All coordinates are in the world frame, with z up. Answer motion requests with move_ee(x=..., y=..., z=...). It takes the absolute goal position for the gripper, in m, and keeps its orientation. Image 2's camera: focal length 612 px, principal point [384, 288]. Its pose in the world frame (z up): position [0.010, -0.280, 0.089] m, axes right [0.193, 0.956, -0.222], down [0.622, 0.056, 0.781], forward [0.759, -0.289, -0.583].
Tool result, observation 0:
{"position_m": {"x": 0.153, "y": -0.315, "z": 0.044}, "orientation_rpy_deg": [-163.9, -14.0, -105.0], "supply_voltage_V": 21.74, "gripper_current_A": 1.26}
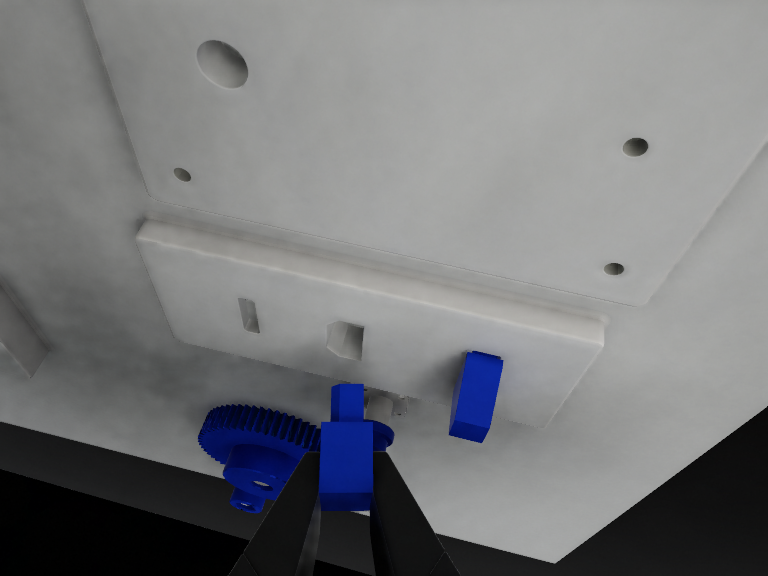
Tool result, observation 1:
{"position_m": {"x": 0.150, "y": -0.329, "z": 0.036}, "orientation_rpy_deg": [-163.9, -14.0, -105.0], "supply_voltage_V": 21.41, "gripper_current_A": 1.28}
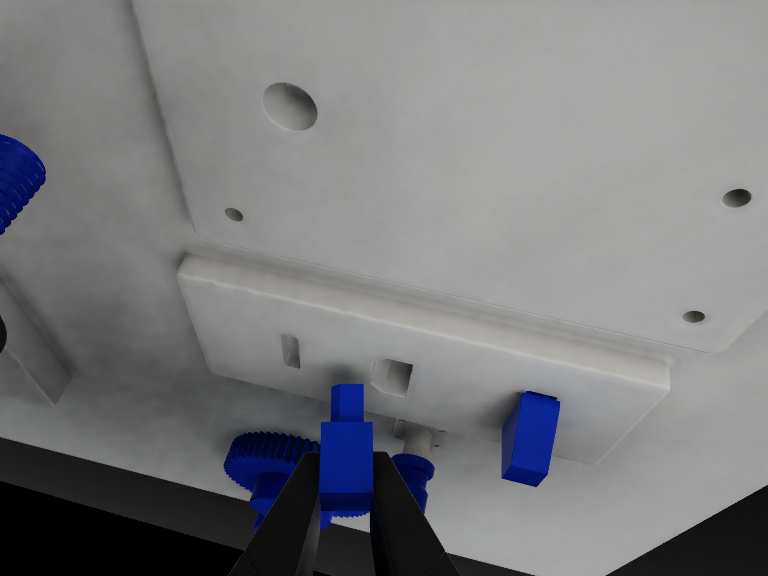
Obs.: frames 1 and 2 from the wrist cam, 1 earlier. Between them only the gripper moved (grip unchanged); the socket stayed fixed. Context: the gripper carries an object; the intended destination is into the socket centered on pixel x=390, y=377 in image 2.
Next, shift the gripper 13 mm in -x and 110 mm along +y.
move_ee(x=0.137, y=-0.219, z=0.036)
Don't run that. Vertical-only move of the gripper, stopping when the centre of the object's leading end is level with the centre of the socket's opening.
move_ee(x=0.150, y=-0.329, z=0.028)
